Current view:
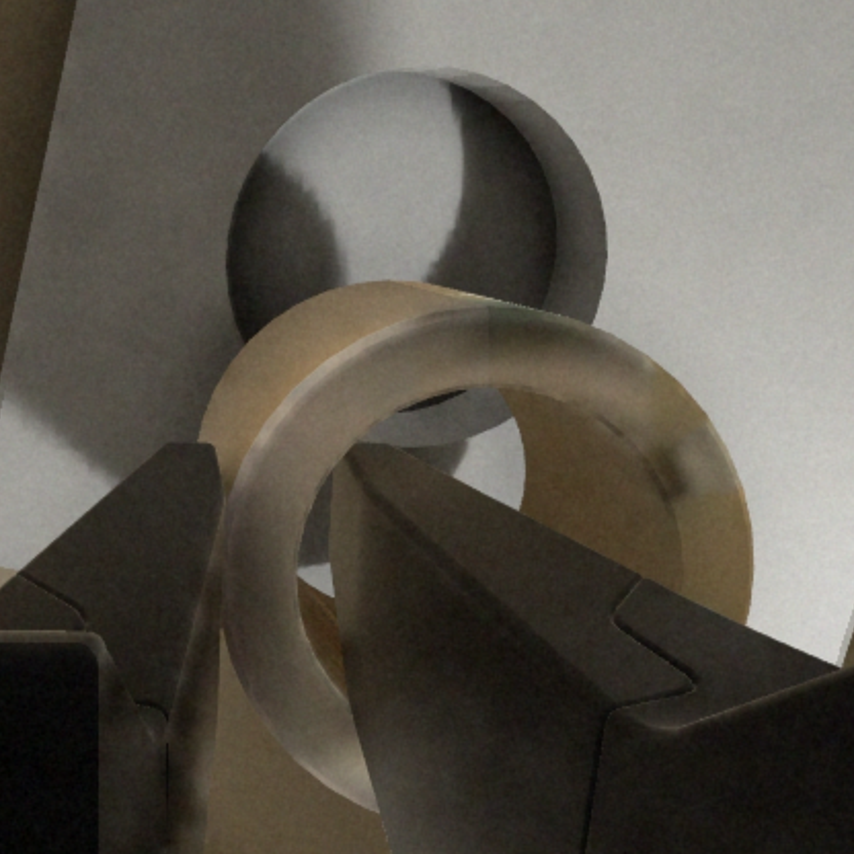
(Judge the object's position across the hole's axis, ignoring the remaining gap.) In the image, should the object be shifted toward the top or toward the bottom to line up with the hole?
Toward the top
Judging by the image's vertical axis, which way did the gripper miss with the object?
Down
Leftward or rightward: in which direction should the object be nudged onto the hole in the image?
Rightward
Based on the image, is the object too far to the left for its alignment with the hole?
Yes
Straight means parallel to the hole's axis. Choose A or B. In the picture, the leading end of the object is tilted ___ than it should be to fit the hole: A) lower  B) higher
A
